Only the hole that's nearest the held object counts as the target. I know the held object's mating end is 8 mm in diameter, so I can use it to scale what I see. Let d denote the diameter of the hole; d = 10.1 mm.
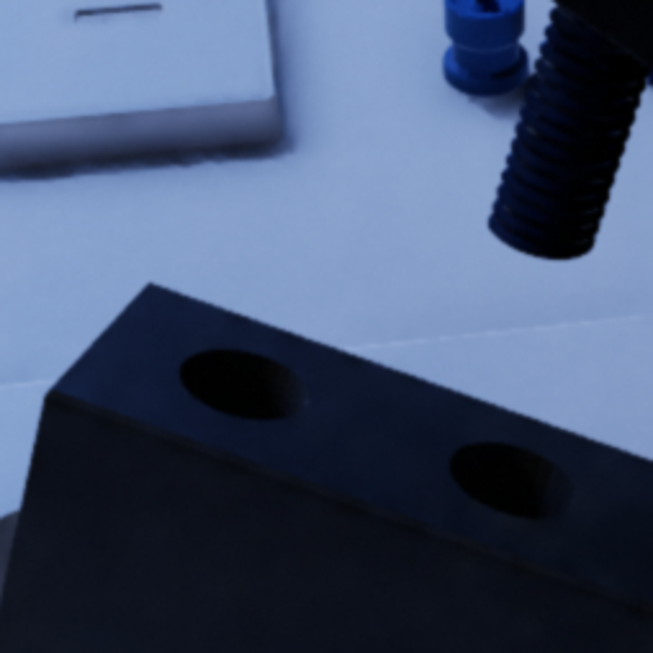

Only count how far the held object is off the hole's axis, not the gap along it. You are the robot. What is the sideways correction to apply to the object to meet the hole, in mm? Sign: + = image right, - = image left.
+4 mm
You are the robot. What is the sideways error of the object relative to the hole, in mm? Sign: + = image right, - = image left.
-4 mm
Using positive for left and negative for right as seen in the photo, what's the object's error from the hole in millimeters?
+4 mm
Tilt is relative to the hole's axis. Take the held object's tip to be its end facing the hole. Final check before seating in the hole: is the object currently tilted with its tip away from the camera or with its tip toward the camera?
It is tilted with its tip 2.6° away from the camera.
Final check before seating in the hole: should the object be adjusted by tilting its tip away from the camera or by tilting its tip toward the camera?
It should be adjusted by tilting its tip 2.6° toward the camera.
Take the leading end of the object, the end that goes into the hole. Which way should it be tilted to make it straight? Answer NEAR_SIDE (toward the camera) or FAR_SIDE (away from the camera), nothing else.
NEAR_SIDE
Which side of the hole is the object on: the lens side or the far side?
the far side
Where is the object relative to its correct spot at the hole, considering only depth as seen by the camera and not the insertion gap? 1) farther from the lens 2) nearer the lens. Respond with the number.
1
